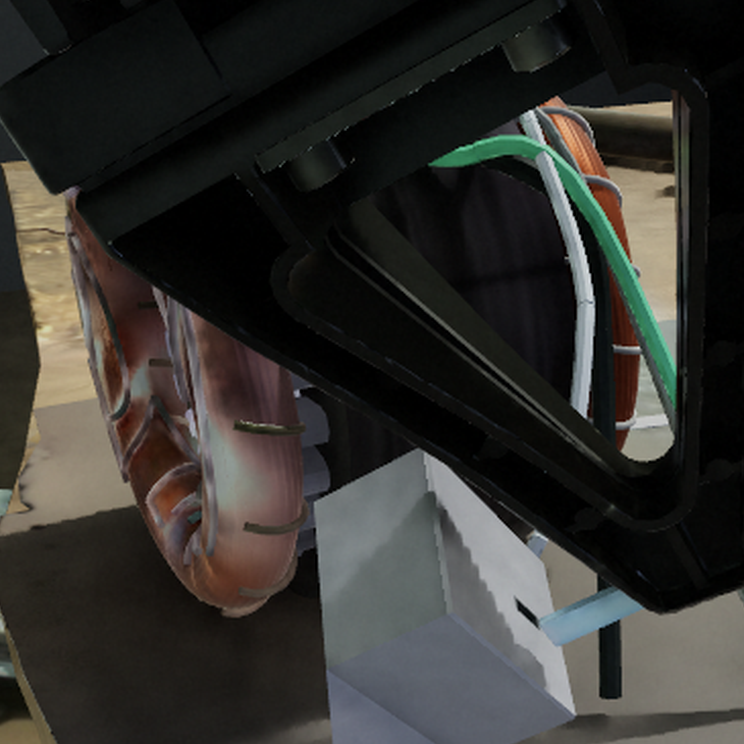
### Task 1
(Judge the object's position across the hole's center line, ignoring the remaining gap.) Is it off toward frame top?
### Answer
No

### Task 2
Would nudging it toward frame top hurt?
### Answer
No

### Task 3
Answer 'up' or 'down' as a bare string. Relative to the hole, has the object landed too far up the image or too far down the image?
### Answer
down

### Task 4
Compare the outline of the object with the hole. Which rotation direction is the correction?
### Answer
Counterclockwise

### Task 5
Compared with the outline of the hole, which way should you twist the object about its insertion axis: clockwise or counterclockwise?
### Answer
Twist it counterclockwise.

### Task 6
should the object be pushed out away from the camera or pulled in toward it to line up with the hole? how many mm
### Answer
pushed out away from the camera, 4.4 mm
